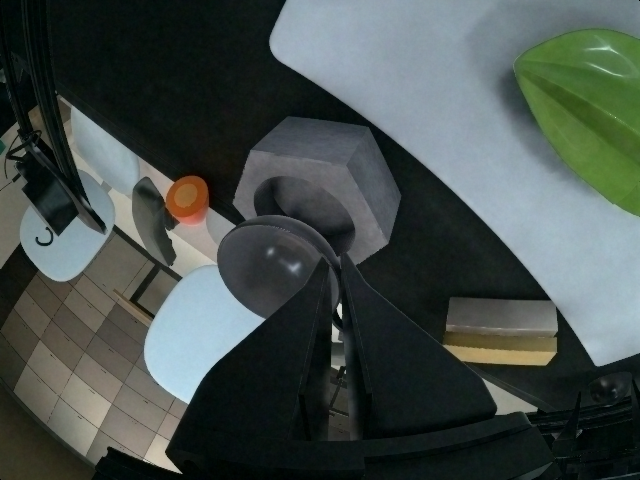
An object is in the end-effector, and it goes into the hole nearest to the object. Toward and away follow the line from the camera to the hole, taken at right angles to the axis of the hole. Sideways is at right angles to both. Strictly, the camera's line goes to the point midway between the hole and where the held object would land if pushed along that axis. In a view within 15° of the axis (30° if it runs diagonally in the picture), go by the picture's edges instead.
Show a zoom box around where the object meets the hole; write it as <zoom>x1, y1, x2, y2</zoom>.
<zoom>240, 140, 430, 330</zoom>
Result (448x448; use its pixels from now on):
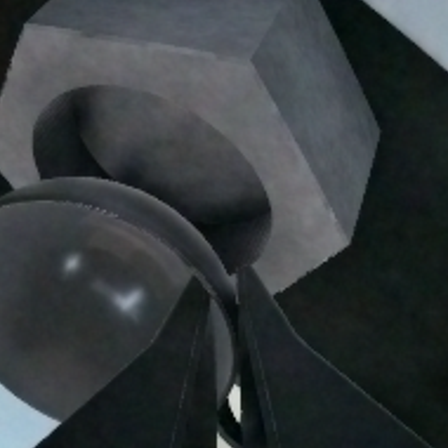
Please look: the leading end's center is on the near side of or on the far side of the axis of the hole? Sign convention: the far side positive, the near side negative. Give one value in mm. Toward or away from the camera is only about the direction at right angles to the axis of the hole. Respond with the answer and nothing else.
+10.5
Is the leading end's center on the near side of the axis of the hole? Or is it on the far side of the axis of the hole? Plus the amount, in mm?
Far side, 10.5 mm
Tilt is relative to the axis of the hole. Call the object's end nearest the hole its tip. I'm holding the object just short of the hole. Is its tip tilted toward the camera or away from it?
Away from the camera.
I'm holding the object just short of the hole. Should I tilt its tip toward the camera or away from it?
Toward the camera.
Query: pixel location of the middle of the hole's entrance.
(145, 192)
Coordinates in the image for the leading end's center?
(133, 247)
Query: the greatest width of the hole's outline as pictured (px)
264 px
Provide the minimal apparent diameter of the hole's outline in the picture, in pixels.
160 px
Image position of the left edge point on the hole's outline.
(33, 126)
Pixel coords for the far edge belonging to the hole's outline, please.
(111, 253)
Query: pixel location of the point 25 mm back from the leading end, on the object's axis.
(84, 331)
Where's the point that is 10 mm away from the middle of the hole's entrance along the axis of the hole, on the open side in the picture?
(122, 231)
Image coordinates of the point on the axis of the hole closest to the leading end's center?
(134, 211)
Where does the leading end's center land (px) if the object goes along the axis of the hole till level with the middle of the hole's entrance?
(143, 229)
